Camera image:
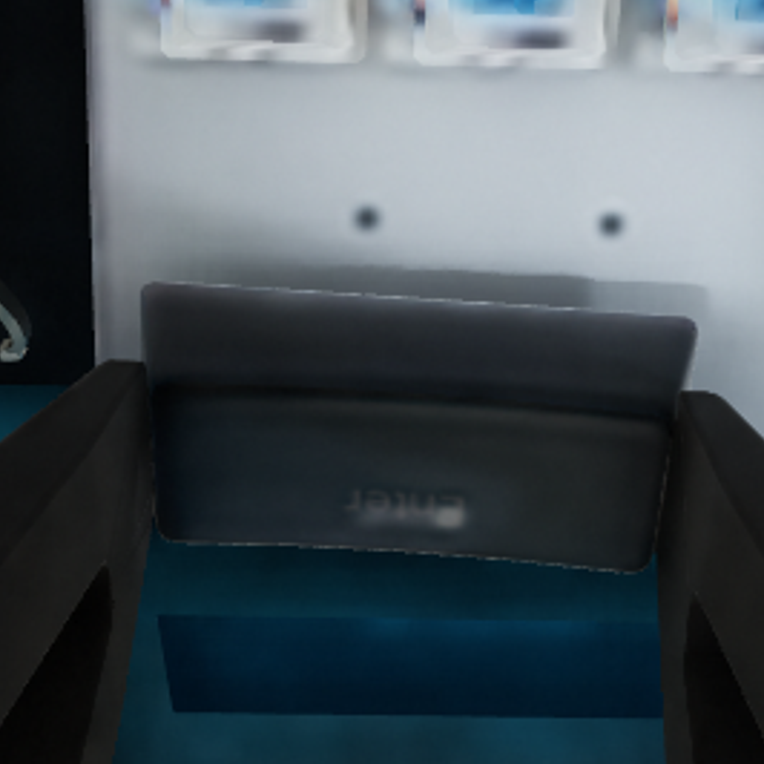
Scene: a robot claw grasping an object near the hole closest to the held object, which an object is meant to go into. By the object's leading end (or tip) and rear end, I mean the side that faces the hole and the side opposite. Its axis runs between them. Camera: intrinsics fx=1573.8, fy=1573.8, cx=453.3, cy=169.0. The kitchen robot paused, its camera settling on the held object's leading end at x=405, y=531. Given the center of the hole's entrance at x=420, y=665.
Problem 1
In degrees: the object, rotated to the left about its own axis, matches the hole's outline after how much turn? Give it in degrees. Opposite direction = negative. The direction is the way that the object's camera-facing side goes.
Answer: -3

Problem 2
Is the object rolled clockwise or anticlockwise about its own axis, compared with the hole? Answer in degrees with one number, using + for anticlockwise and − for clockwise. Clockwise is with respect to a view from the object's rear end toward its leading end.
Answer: -3

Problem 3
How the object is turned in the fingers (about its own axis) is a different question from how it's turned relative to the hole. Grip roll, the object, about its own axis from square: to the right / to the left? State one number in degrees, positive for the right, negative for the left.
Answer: -1

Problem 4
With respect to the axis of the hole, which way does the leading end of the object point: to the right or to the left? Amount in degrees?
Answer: left, 1°

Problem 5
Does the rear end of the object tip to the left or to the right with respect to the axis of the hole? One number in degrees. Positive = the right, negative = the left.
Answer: +1
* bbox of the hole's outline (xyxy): [161, 615, 680, 718]
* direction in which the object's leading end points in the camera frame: [-0.06, 0.89, 0.44]
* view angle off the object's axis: 51°
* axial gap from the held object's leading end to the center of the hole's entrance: 13.2 mm
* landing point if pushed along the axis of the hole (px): x=401, y=662
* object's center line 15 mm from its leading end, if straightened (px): x=411, y=365
